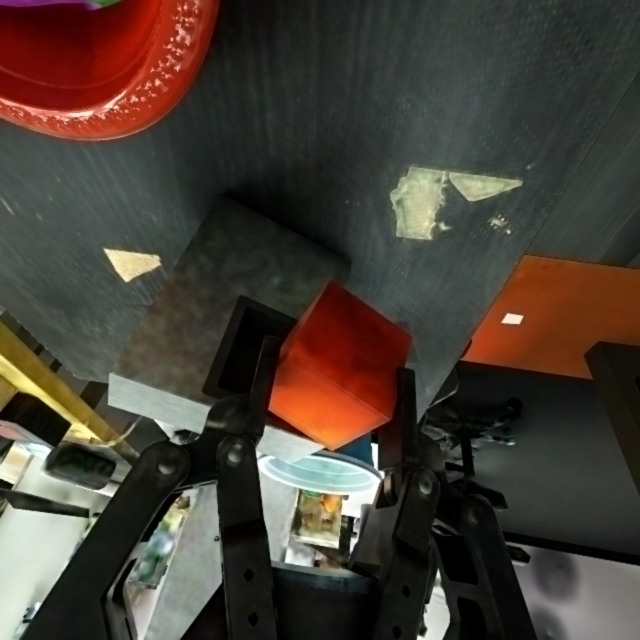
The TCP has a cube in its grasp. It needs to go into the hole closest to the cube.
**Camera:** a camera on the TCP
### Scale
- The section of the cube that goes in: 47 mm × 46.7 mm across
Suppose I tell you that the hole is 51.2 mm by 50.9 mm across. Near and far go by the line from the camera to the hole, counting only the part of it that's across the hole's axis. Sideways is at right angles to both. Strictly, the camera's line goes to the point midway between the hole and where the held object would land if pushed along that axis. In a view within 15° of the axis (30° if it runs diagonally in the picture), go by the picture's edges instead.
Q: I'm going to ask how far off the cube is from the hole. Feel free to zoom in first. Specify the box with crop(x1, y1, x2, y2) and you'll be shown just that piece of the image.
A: crop(130, 210, 420, 500)
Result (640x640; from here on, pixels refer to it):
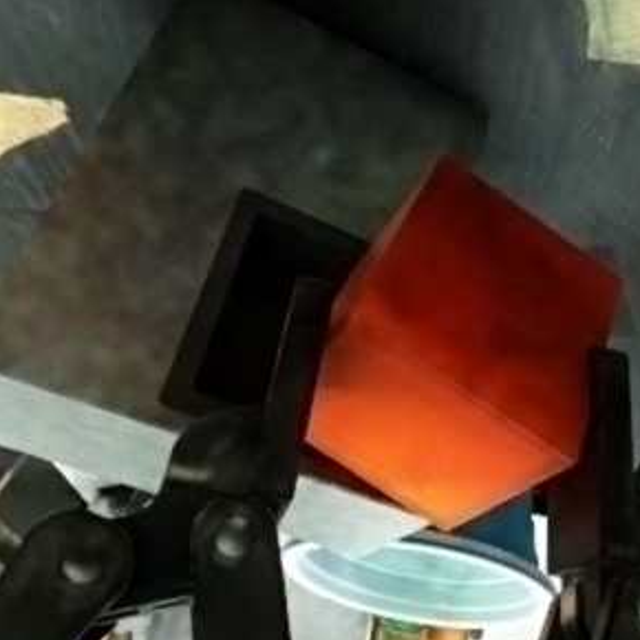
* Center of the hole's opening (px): (326,332)
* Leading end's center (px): (396,390)
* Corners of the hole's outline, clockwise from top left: (257,210), (433,288), (403,465), (189,389)
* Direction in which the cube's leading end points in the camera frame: [-0.46, 0.52, 0.72]
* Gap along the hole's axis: 7 mm
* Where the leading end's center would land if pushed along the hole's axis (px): (383,401)
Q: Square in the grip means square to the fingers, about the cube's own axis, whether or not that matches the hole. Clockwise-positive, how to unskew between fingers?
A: -18°
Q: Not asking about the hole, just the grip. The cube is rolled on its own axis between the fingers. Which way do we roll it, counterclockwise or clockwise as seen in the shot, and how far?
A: Counterclockwise, 18°
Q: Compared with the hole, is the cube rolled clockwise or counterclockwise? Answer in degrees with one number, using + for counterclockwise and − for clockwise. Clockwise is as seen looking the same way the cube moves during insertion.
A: -14
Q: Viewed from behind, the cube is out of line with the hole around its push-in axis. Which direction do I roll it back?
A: Counterclockwise
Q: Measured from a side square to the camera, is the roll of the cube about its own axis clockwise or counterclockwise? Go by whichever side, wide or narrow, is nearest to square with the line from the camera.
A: Counterclockwise
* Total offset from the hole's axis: 21 mm
